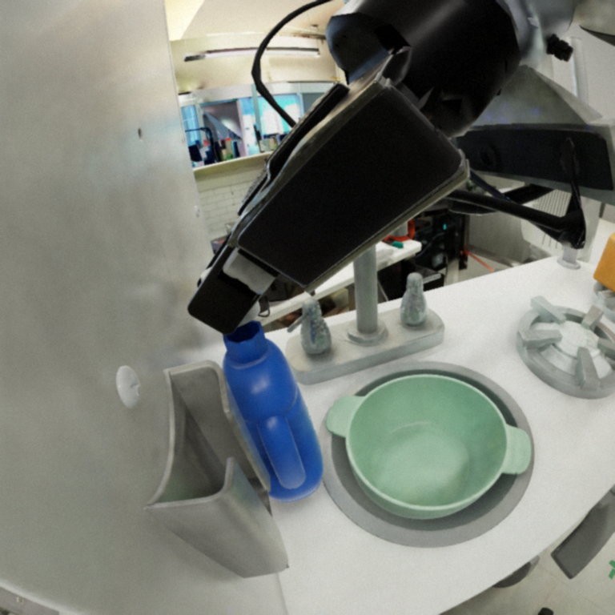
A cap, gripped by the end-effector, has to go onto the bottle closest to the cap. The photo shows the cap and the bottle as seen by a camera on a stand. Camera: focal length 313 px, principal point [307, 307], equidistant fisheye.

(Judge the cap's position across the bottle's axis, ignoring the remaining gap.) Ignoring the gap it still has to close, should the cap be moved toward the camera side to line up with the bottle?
Yes
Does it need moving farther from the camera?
No.
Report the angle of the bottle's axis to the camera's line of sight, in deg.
58°
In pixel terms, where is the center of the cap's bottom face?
[234, 316]
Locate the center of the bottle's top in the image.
[242, 331]
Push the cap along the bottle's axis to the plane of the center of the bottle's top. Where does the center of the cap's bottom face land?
[237, 325]
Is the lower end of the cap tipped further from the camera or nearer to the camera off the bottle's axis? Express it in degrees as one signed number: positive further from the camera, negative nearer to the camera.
-3
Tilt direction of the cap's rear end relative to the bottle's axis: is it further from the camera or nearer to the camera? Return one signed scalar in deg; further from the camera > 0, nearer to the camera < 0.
3
